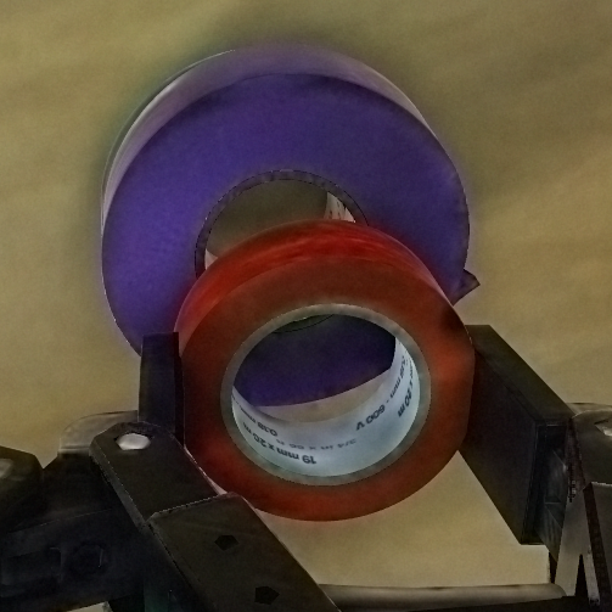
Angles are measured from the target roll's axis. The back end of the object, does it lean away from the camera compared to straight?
No
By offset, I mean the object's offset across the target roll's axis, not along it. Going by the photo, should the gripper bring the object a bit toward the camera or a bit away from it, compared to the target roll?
A bit toward the camera, 16 mm.
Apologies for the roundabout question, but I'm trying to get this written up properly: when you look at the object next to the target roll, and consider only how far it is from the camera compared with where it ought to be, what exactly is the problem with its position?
It's too far from the camera
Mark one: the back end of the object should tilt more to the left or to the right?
left
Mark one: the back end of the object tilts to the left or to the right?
right
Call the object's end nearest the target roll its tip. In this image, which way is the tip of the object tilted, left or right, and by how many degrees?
Left, 2 degrees
